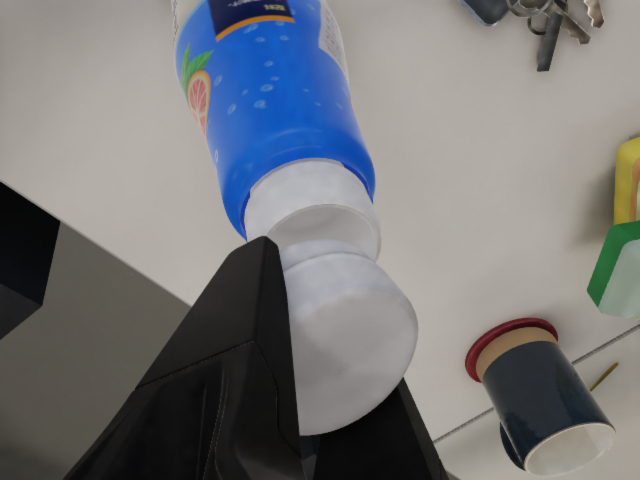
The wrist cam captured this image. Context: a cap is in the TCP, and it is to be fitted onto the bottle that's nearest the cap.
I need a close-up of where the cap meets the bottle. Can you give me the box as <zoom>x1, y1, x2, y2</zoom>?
<zoom>140, 110, 450, 420</zoom>
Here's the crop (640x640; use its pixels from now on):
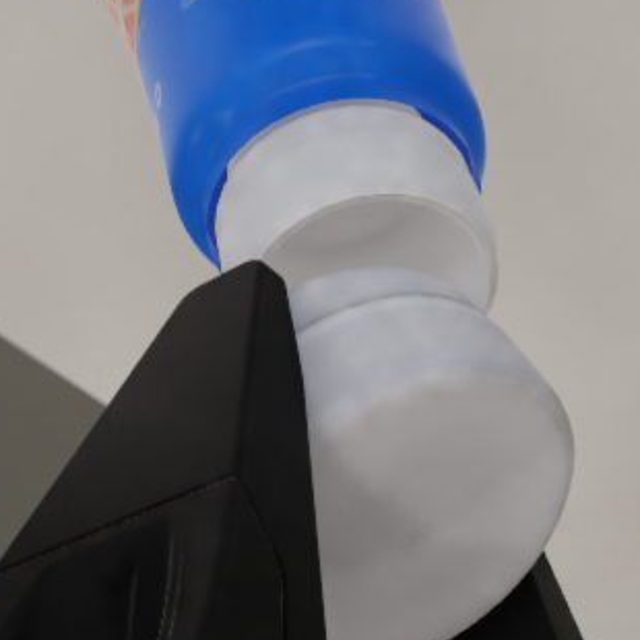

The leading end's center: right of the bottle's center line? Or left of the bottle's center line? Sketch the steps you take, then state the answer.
Leading end at [335, 419], bottle at [370, 296]
Gap along the axis ≈ 15.9 mm
Pushed straight on, it lands at [312, 327]
Its miss has a component of 63.7 px left
Scale that way ≈ 8.12 px/mm
Offset = 63.7 / 8.12 = 7.8 mm
=> left

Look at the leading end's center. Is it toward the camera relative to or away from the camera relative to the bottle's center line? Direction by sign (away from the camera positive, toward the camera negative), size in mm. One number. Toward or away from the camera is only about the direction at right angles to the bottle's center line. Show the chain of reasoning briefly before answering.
Leading end at [335, 419], bottle at [370, 296]
Gap along the axis ≈ 15.9 mm
Pushed straight on, it lands at [312, 327]
Its miss has a component of 14.3 px away from the camera
Scale that way ≈ 5.97 px/mm
Offset = 14.3 / 5.97 = 2.4 mm
=> 2.4

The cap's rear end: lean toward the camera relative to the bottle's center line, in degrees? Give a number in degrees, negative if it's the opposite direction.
5

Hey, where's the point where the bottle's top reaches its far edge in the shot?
[392, 385]

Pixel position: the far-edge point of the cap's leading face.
[373, 534]

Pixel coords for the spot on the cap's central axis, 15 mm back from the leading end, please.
[395, 500]

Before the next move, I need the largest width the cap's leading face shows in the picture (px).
361 px

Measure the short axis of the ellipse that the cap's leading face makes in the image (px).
257 px

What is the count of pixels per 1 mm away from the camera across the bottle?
6.0

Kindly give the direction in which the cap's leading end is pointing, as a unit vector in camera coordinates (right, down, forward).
[-0.44, -0.47, 0.76]

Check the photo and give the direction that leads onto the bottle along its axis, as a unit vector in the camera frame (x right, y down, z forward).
[-0.20, -0.63, 0.75]

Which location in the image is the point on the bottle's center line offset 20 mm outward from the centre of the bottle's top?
[406, 413]

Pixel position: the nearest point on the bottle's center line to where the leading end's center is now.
[398, 387]
